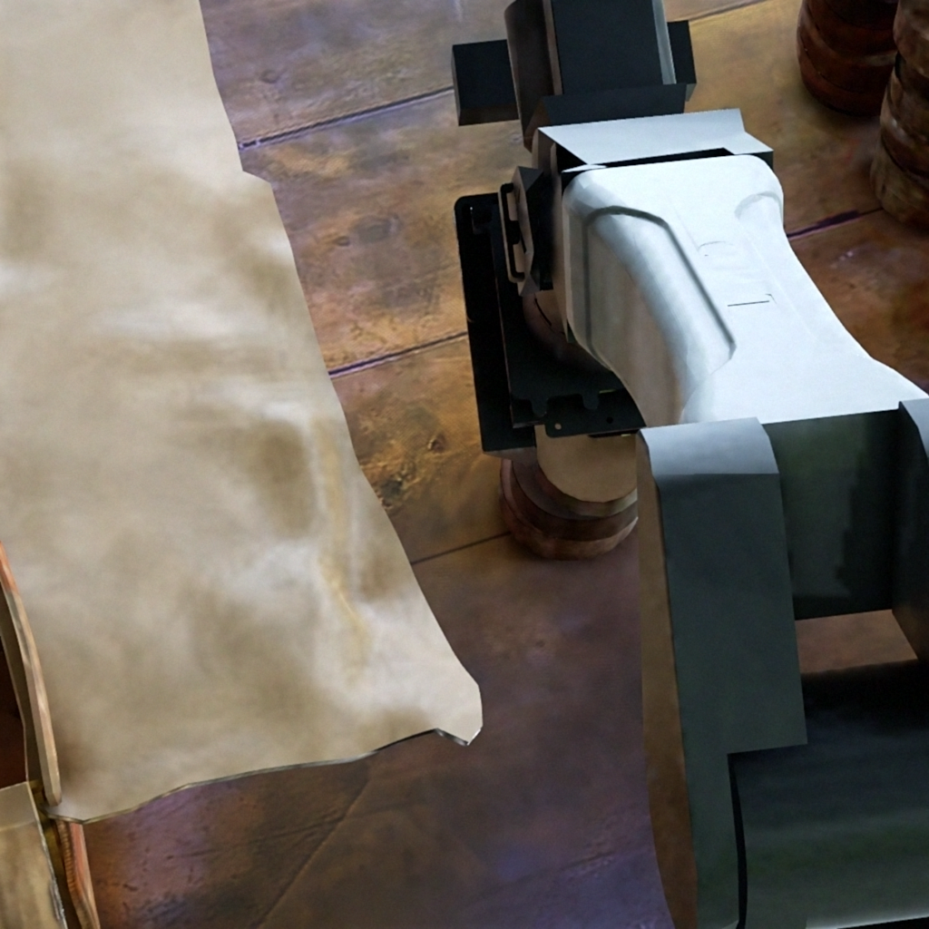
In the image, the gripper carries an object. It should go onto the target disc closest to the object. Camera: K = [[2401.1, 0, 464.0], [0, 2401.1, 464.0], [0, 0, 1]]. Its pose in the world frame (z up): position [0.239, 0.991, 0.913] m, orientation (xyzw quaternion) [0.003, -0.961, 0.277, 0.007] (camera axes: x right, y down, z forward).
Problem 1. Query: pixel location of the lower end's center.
(591, 456)
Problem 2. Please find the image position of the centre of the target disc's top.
(580, 453)
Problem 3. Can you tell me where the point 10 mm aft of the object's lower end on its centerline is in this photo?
(592, 447)
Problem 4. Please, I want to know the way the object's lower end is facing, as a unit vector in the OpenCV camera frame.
[0.00, 0.37, 0.93]
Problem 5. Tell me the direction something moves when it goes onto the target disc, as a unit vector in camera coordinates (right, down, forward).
[-0.02, 0.53, 0.85]
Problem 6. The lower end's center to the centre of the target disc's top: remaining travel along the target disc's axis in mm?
7.1 mm
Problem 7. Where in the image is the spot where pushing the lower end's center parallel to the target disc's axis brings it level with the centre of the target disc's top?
(590, 464)
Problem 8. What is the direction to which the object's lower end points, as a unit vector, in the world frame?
[-0.01, -0.18, -0.98]
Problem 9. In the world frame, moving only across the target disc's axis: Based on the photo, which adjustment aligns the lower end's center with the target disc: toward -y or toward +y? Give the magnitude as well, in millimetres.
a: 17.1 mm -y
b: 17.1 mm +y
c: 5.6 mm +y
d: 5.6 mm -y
d
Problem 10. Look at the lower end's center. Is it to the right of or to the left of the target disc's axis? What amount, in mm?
Right, 4.8 mm
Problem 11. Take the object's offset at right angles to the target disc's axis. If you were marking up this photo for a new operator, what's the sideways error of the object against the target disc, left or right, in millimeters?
Right, 4.8 mm
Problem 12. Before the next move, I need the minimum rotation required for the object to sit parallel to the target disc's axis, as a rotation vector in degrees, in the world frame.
[10, -1, 0]
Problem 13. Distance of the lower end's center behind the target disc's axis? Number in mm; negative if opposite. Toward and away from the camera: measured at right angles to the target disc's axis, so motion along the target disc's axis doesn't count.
-5.0
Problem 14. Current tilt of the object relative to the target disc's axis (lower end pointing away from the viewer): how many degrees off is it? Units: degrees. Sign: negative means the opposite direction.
+10
